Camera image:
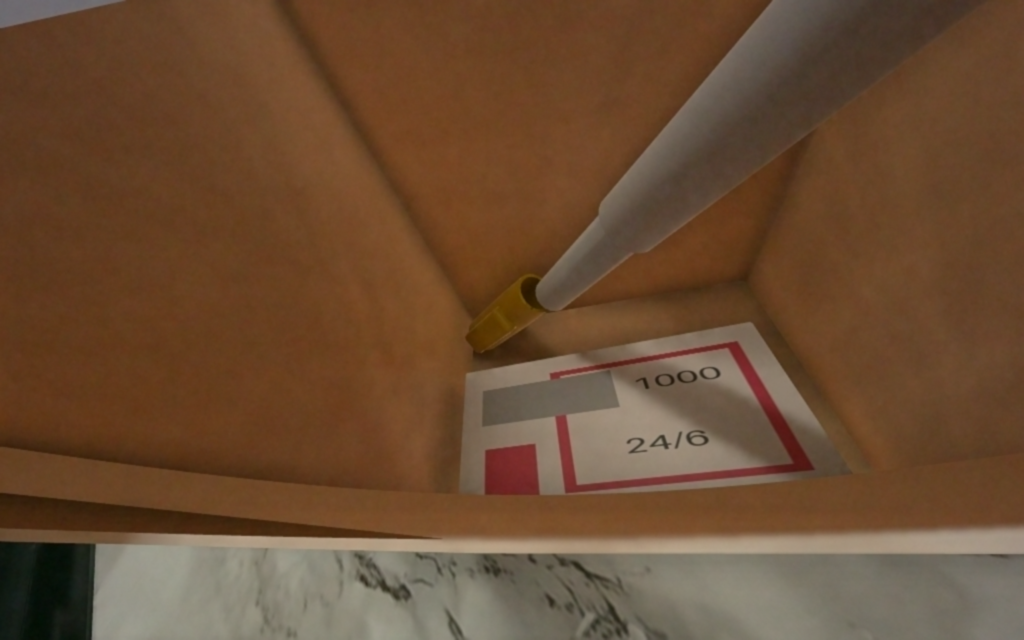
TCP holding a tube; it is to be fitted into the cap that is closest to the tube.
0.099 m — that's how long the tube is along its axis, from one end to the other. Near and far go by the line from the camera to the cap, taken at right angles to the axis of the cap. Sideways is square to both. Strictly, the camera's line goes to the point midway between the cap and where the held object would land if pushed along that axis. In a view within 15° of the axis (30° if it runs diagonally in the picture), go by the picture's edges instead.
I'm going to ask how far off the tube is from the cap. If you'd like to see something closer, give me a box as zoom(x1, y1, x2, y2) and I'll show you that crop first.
zoom(440, 170, 650, 380)
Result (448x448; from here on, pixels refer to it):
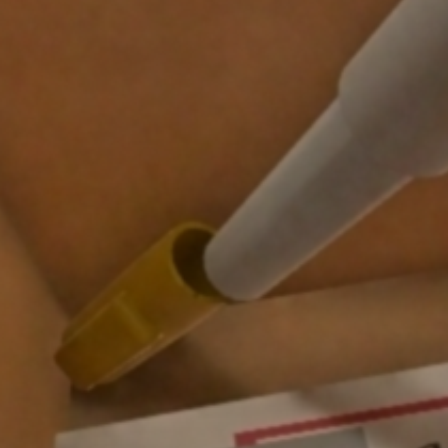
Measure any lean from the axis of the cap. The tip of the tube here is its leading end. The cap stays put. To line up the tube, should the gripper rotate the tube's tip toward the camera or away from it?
Rotate the tip 12.9° toward the camera.
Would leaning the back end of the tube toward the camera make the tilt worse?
Yes
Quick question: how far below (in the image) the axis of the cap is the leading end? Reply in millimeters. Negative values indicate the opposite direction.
2
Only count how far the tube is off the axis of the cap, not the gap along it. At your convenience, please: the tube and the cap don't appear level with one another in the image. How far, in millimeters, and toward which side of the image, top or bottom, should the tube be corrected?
Toward the top, 2 mm
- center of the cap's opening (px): (204, 262)
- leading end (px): (238, 265)
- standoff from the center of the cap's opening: 5 mm
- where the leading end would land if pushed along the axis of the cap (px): (211, 285)
